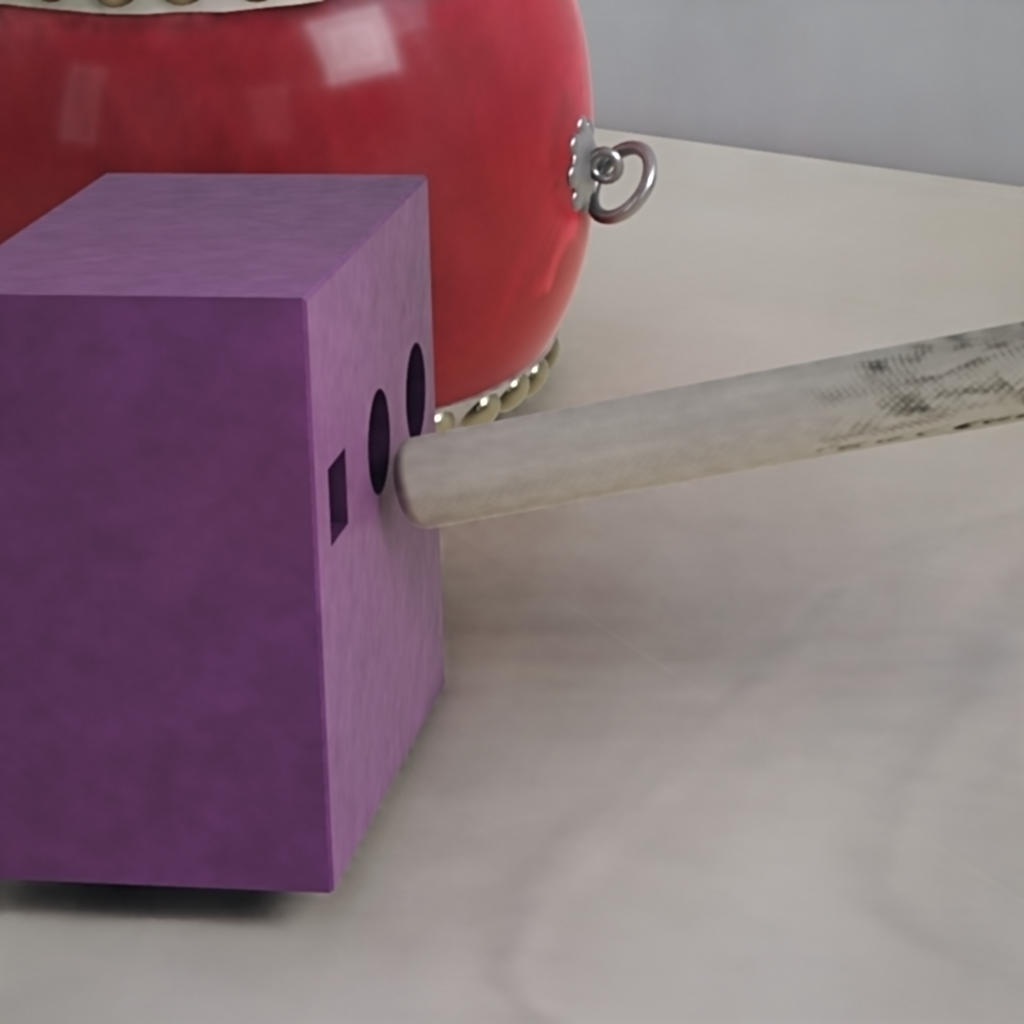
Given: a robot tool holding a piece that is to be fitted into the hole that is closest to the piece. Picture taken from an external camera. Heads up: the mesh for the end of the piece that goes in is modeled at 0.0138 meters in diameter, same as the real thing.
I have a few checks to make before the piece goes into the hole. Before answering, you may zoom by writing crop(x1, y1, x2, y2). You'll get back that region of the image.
crop(300, 310, 740, 750)
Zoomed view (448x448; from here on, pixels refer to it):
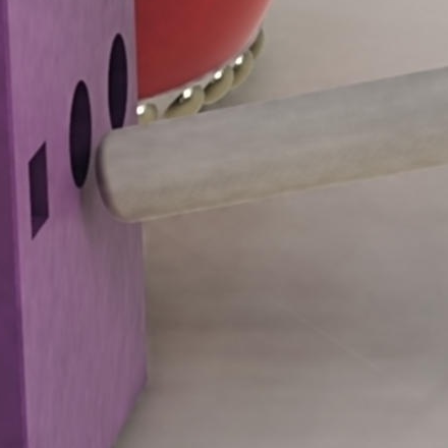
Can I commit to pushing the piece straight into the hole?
No. Swing the piece's rear end 11° down in the image and 6° farther from the camera, pivoting on its leading end. Shift the piece 6 mm up in the image and 4 mm closer to the camera. Then guide it straight in.
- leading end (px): (105, 179)
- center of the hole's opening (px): (80, 134)
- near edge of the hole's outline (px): (69, 133)
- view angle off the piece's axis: 73°
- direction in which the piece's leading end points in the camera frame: [-0.95, 0.17, 0.27]
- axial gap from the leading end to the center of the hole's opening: 3 mm
